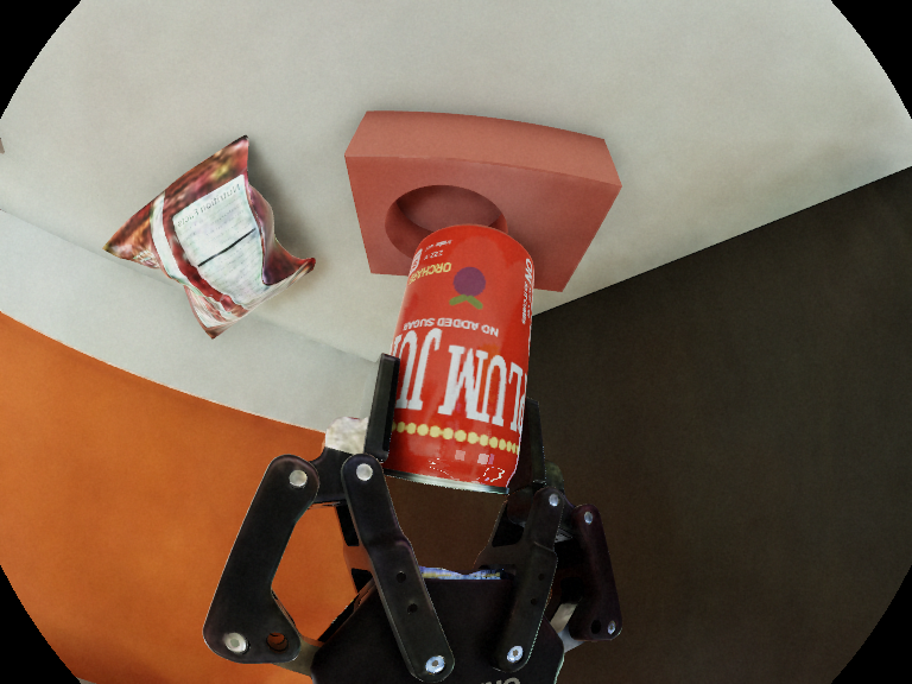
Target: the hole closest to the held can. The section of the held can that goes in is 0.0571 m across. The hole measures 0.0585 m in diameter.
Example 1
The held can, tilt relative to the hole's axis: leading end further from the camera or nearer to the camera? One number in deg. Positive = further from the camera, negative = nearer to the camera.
-1.4
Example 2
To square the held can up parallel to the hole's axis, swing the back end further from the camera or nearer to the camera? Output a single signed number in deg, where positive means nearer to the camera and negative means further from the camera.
+1.4
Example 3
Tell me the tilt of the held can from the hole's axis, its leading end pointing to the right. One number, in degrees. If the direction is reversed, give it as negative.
+4.6
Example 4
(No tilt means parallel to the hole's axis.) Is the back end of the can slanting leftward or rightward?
It slants leftward.
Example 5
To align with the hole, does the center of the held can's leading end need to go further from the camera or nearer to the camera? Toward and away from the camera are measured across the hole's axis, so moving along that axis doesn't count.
Nearer
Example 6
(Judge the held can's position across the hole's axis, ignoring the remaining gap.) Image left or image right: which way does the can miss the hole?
Image right
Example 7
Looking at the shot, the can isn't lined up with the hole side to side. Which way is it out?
Right
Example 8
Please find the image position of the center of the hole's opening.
(445, 231)
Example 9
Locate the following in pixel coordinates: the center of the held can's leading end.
(475, 256)
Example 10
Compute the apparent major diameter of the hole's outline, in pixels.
123
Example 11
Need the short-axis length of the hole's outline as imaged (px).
82
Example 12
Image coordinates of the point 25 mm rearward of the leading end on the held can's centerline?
(468, 301)
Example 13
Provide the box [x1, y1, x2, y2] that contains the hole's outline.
[385, 185, 507, 267]
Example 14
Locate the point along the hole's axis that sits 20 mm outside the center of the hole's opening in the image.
(441, 264)
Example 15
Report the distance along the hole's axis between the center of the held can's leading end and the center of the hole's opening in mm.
7.1 mm
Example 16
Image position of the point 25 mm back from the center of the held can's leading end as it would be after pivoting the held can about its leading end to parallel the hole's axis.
(473, 300)
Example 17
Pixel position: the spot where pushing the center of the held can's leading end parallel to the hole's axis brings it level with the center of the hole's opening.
(476, 245)
